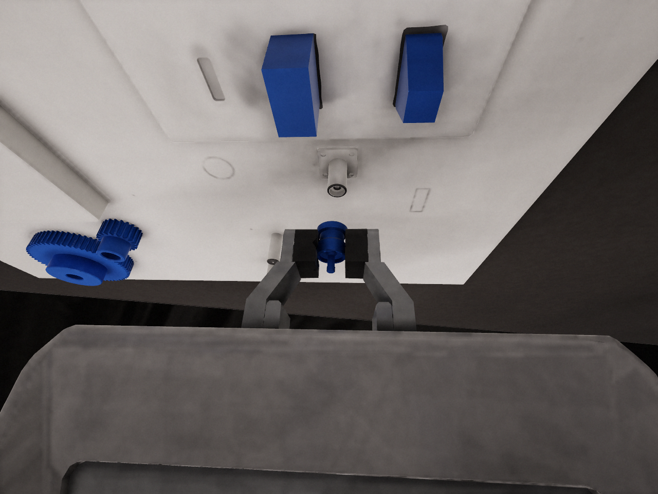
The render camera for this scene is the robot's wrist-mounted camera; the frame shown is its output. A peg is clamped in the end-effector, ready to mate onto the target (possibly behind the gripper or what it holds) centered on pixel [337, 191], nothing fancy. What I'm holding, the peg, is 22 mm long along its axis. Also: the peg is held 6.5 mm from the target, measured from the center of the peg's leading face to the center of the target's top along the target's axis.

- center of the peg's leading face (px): (332, 229)
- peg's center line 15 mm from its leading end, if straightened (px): (331, 257)
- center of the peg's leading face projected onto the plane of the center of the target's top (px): (332, 217)
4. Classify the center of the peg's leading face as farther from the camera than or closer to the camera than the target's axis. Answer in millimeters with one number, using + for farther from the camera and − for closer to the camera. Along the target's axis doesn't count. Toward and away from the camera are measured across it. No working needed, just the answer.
19.5
